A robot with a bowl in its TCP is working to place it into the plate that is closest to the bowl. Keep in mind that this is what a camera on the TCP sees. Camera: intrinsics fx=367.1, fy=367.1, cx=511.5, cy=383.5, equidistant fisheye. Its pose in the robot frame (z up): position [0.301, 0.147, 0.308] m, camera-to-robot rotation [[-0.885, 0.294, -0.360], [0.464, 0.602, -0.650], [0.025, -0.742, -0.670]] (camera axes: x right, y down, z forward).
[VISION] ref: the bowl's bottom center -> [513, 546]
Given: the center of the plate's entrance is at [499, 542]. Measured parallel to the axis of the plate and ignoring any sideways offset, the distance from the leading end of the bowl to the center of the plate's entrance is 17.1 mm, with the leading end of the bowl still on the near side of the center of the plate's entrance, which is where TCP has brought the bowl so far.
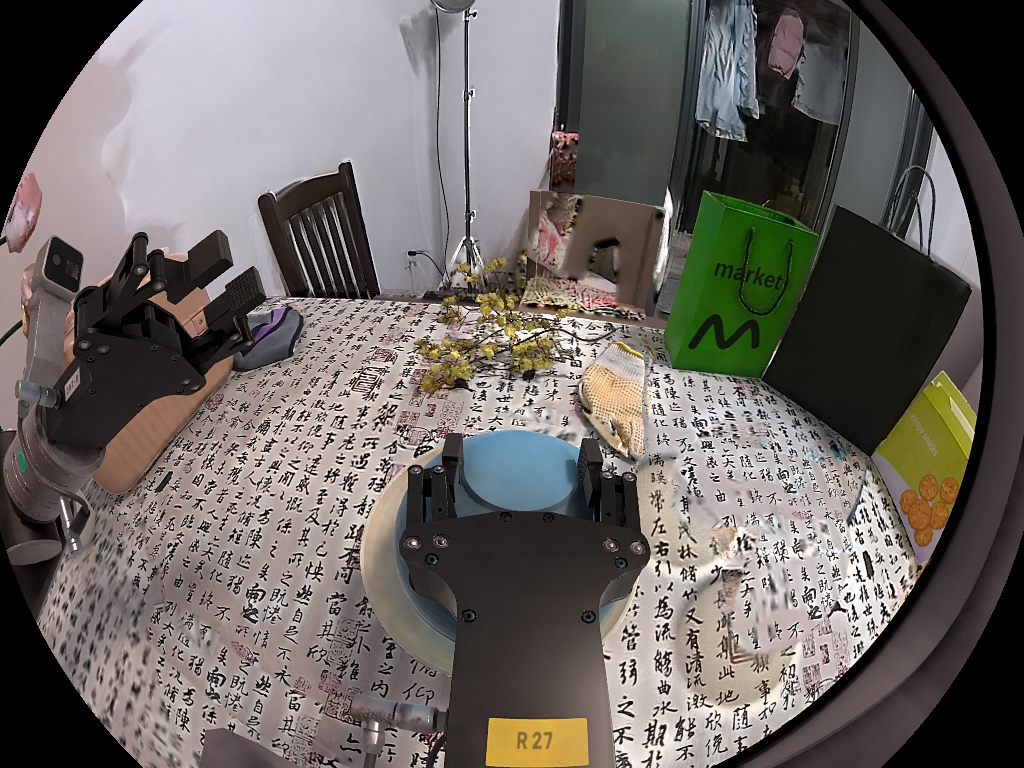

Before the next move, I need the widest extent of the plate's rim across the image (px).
271 px

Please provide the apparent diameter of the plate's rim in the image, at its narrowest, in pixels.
243 px

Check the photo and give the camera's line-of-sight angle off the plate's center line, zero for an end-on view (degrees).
23 degrees

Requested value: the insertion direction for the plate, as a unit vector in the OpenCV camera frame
[-0.03, 0.74, 0.67]

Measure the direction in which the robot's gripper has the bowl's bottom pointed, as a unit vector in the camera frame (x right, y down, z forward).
[-0.05, 0.85, 0.52]

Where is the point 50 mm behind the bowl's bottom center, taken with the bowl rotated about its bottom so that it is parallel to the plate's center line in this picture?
[515, 511]

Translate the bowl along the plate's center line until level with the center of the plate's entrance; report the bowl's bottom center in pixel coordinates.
[512, 555]

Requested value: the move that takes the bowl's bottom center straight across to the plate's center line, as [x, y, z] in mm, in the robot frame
[3.1, -13.3, 0.0]

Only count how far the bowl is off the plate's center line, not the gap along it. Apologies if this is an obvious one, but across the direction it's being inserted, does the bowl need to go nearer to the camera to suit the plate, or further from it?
further

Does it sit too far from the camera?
No.

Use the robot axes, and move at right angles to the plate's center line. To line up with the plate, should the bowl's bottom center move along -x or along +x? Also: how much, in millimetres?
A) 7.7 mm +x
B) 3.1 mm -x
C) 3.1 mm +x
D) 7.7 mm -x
C

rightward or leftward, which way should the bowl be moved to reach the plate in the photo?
leftward

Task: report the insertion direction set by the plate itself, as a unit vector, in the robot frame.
[0.00, 0.00, -1.00]

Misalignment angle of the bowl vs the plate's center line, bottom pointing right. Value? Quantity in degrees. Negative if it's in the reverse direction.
-1

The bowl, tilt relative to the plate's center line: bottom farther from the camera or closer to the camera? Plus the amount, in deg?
closer, 11 degrees

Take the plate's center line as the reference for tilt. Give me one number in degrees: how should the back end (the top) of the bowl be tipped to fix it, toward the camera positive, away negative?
+11°

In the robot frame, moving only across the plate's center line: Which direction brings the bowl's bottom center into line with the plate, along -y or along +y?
-y

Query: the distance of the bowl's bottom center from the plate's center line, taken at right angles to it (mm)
13.7 mm
